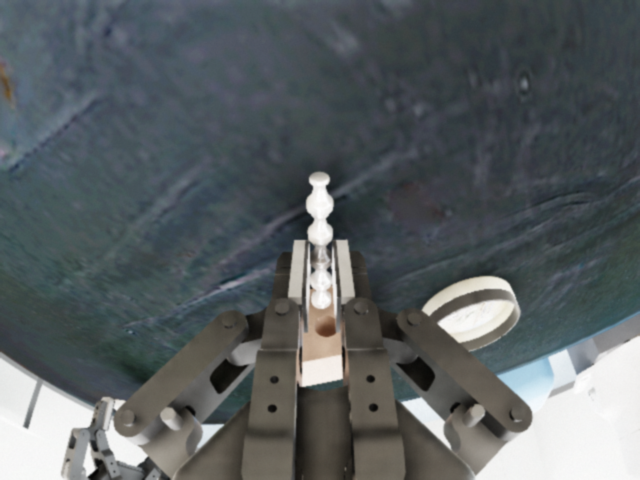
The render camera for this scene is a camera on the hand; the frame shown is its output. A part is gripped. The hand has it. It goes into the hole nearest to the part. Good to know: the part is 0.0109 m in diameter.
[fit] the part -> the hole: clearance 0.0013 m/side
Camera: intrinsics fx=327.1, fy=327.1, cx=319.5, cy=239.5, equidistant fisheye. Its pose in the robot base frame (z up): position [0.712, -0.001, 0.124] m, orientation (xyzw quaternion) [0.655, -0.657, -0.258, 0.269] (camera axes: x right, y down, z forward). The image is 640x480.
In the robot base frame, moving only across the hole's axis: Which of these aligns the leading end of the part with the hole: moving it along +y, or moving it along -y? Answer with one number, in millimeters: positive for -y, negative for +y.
2.6

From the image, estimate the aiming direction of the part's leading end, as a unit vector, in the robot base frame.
[-1.00, -0.02, 0.00]

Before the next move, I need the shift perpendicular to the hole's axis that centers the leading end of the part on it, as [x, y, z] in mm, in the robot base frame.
[0.0, -2.6, 13.4]

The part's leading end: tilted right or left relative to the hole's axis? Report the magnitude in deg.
Right, 1.0°

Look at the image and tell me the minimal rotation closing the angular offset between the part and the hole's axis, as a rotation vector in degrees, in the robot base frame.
[0, 0, -1]

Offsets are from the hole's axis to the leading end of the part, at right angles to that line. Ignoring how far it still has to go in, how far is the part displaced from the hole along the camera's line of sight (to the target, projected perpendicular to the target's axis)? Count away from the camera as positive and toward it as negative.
+13.3 mm

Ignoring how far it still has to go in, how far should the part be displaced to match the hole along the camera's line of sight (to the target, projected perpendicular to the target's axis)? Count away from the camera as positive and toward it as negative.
-13.3 mm

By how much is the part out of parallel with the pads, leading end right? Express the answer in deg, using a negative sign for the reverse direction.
0.2

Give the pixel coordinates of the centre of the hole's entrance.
(326,326)

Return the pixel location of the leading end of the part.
(321,301)

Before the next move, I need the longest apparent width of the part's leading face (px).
20 px

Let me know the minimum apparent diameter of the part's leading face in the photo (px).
16 px

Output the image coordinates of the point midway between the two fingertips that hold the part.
(321,265)

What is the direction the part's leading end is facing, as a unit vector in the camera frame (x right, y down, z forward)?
[0.01, 0.73, 0.69]

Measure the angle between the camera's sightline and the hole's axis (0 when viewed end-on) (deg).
31.2°

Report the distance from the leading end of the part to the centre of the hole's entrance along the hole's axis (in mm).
5.1 mm

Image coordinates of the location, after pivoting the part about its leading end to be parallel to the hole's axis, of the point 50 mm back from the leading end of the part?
(322,235)

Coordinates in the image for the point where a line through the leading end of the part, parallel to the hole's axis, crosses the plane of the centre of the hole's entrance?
(321,306)
